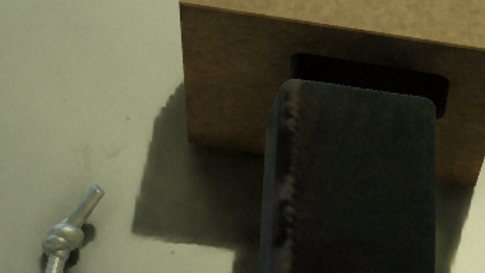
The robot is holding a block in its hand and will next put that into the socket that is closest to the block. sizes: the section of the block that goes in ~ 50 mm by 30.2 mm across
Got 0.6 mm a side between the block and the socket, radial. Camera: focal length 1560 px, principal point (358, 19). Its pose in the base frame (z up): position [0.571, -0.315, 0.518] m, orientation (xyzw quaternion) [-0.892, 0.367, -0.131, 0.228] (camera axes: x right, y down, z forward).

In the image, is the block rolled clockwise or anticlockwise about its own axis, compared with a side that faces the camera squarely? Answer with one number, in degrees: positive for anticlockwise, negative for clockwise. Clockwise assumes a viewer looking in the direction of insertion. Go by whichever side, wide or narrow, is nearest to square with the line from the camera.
-13.4

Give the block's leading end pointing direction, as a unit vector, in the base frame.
[0.73, 0.68, 0.07]

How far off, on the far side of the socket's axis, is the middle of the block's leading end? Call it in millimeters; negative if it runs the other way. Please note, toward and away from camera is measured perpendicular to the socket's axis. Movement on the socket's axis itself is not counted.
-7

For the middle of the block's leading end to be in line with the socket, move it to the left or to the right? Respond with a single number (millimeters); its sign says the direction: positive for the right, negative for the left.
+5

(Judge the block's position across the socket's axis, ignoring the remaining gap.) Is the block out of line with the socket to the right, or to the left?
left

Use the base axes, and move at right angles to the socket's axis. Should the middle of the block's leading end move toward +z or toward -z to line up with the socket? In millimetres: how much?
-z, 7 mm

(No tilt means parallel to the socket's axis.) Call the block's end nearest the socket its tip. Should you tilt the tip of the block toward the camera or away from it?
away

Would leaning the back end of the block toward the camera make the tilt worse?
No

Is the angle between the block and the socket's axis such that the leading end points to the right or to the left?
Left

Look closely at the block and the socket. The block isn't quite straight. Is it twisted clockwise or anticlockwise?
clockwise

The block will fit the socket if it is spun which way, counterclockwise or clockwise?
counterclockwise
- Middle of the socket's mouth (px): (369, 87)
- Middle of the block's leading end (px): (350, 101)
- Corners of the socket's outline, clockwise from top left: (291, 50), (453, 75), (442, 121), (288, 97)
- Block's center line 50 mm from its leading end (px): (346, 256)
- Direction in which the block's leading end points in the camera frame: [0.02, -0.90, 0.44]
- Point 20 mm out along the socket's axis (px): (360, 143)
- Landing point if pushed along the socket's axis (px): (354, 73)
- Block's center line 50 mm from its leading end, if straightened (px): (326, 250)
